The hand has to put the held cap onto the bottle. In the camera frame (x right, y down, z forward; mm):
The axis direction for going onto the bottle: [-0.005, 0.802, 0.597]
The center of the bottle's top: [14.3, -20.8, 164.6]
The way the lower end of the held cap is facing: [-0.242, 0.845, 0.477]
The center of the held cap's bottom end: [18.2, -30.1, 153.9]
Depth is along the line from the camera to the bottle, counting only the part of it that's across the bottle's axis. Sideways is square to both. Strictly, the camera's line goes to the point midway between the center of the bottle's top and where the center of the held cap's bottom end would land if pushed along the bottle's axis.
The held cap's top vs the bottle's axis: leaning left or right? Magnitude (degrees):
right, 13 degrees
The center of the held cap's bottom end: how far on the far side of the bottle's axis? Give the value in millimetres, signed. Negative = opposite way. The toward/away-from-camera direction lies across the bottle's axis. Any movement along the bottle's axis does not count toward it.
-2.5
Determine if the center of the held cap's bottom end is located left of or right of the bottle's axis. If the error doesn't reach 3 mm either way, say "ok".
right
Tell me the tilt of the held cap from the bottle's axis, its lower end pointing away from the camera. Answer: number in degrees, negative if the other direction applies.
-9
